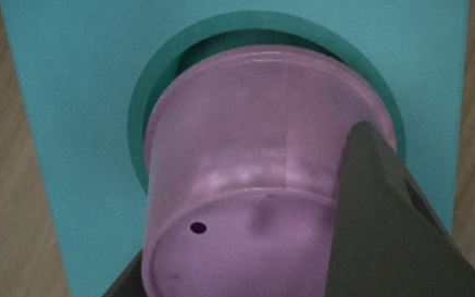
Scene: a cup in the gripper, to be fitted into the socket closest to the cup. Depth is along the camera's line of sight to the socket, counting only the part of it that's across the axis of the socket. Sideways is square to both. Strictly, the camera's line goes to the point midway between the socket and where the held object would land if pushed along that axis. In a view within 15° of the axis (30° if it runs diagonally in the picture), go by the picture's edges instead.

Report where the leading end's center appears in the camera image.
[269, 154]
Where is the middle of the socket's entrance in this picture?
[261, 151]
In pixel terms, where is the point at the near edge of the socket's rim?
[309, 40]
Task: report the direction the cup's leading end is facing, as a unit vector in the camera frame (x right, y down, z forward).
[0.03, -0.64, 0.77]
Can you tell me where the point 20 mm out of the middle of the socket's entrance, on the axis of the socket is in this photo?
[244, 188]
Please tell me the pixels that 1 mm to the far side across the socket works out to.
3.4
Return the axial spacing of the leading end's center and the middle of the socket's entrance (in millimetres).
10.5
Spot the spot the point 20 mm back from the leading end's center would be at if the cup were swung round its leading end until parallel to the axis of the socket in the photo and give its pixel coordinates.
[252, 194]
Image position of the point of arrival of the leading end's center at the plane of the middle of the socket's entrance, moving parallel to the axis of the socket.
[277, 137]
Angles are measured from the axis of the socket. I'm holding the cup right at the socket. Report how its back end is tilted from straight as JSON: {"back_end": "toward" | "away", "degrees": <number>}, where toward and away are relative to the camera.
{"back_end": "away", "degrees": 8}
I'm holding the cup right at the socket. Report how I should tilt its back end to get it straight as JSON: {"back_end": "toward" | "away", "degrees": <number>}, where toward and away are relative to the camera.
{"back_end": "toward", "degrees": 8}
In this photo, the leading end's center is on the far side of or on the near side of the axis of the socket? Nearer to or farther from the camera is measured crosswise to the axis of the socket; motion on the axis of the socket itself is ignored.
near side
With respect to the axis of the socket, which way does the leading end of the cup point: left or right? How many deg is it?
13° left
